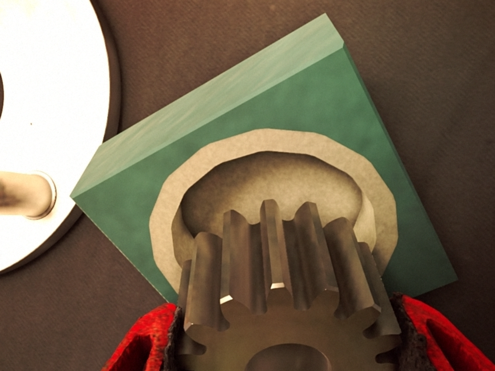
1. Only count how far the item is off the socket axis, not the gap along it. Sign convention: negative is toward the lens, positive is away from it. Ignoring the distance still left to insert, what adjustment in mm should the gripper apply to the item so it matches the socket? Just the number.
-5.9
